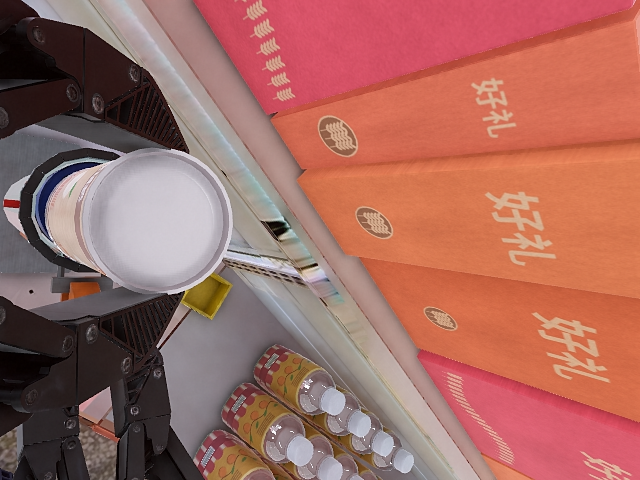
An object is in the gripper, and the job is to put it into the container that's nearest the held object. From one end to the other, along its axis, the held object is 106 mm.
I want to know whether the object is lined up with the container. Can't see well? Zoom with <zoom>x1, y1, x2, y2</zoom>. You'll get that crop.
<zoom>0, 120, 220, 340</zoom>
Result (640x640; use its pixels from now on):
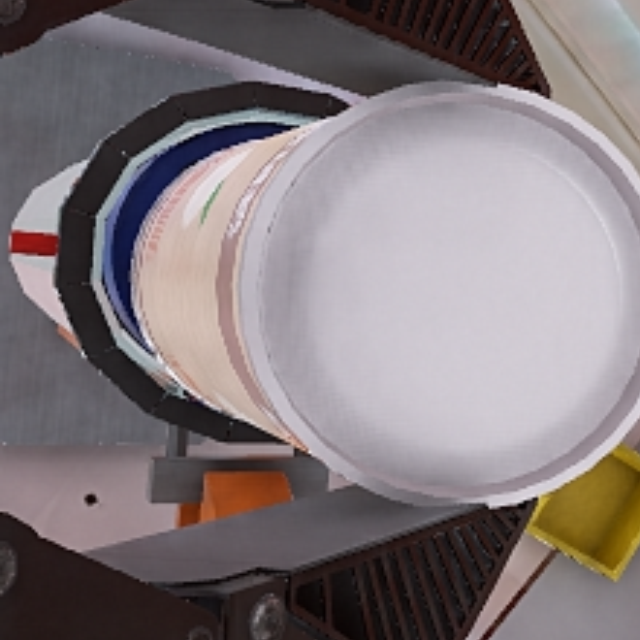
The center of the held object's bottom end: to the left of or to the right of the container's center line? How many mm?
2.5 mm right
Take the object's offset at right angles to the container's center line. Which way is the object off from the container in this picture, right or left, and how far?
Right, 2.5 mm
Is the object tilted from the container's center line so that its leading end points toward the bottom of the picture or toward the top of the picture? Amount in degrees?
1° down
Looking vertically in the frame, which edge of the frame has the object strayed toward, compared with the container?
The bottom edge
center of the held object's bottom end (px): [303, 283]
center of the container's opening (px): [279, 265]
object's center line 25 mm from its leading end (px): [334, 286]
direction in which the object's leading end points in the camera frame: [-0.65, -0.06, 0.76]
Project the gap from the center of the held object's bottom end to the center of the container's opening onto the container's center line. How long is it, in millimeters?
Hard to tell when looking along the axis: probably 0 to 15 mm. A look from the side would settle it.
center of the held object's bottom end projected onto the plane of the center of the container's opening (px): [292, 282]
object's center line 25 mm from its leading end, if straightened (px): [333, 288]
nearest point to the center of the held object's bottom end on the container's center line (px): [289, 267]
